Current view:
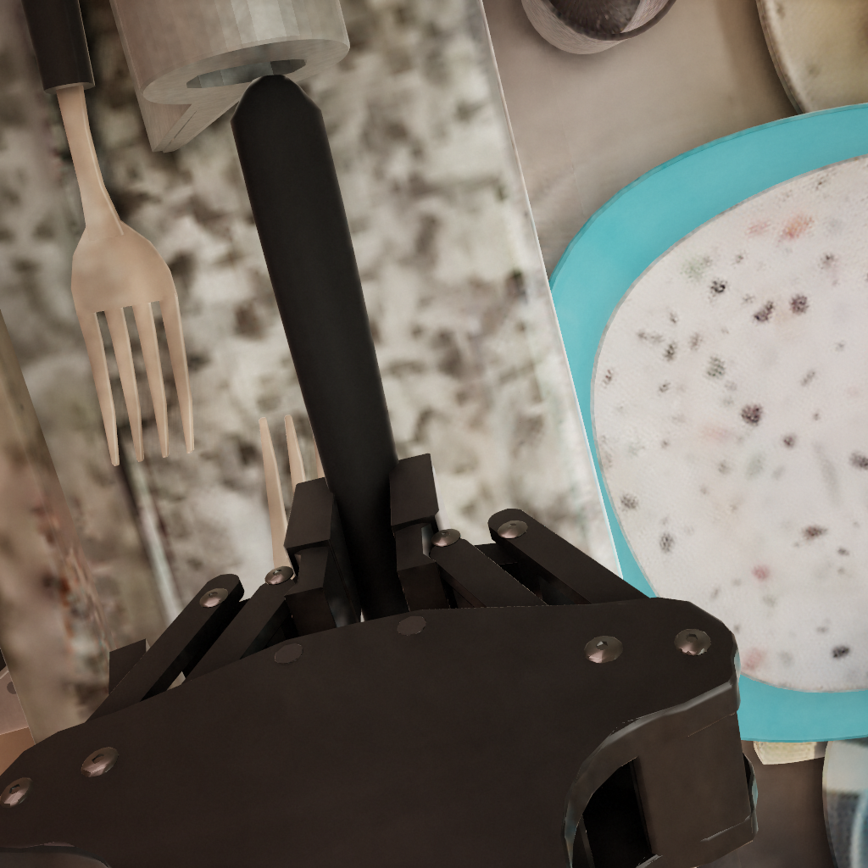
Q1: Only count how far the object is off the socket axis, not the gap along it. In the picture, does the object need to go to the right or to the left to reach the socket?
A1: It needs to go to the left.
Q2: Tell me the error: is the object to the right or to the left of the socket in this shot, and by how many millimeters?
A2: To the right, 3.0 millimeters
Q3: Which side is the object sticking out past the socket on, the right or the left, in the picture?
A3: right
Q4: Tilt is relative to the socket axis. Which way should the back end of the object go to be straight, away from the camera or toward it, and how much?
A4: Away from the camera, 14 degrees.
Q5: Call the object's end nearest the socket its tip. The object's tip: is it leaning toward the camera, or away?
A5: away
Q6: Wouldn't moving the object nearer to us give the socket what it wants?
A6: Yes
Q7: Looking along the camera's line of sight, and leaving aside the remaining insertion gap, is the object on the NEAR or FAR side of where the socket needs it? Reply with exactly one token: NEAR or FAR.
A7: FAR
